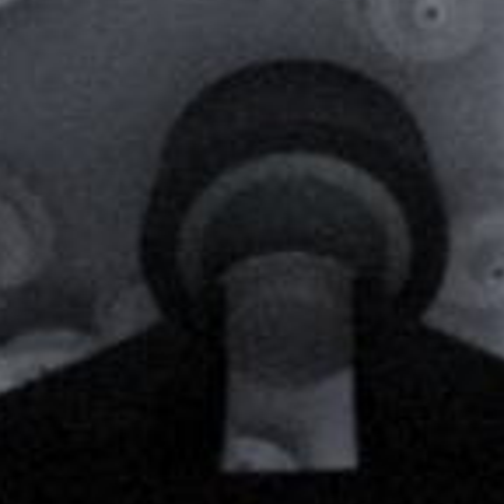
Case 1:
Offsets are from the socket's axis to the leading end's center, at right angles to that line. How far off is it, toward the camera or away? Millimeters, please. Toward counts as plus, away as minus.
-7 mm
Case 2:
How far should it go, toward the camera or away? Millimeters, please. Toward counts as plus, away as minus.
+7 mm
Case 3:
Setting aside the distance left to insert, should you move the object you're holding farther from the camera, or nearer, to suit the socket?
Nearer
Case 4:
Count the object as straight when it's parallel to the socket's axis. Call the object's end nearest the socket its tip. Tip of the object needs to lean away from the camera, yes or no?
Yes
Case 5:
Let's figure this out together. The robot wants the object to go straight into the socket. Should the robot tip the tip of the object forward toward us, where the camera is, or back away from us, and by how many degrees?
Back away from us, 8 degrees.
